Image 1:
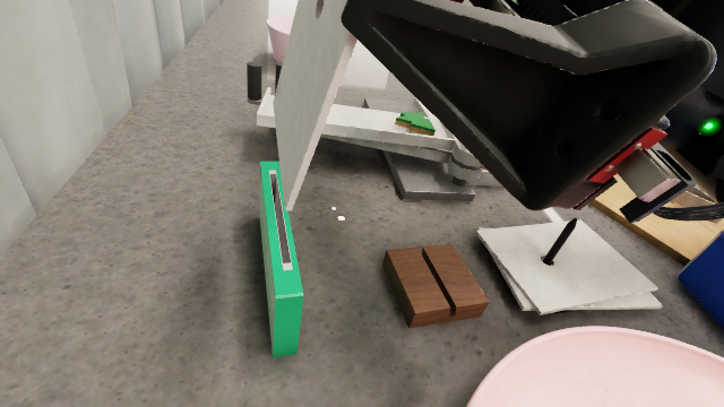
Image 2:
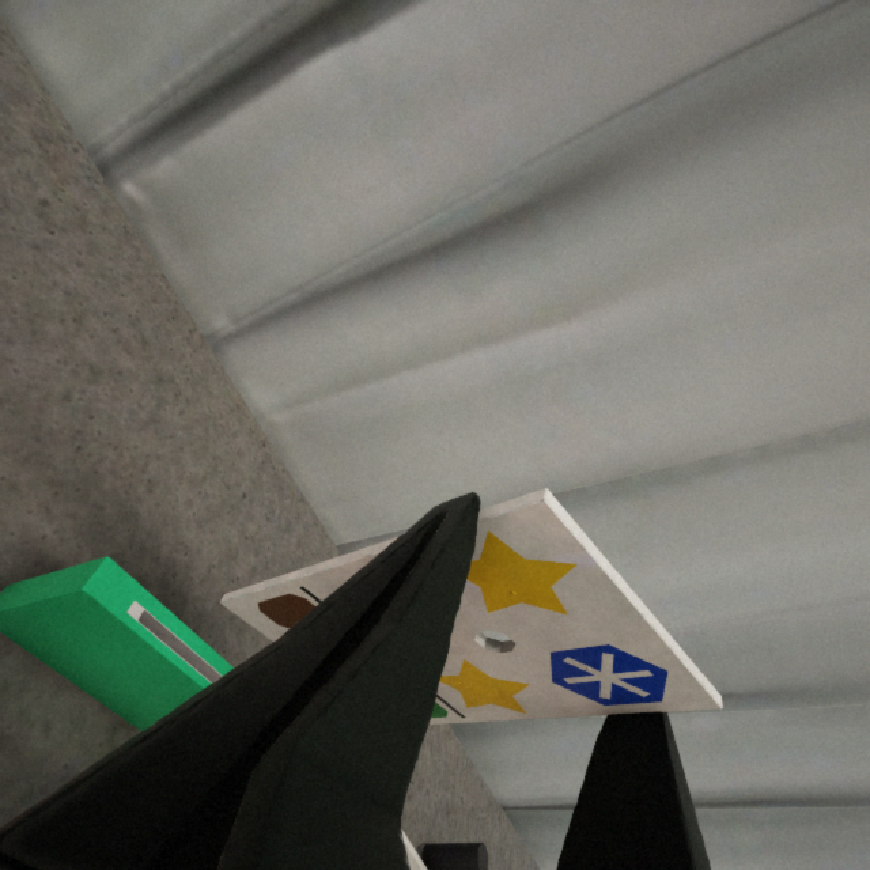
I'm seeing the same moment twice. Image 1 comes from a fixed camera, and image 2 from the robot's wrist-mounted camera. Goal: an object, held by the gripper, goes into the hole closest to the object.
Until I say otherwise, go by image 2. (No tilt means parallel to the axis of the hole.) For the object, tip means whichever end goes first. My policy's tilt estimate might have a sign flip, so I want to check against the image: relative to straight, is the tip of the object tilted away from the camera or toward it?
The tip is tilted away from the camera.
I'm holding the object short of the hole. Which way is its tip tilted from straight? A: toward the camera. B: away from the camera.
B
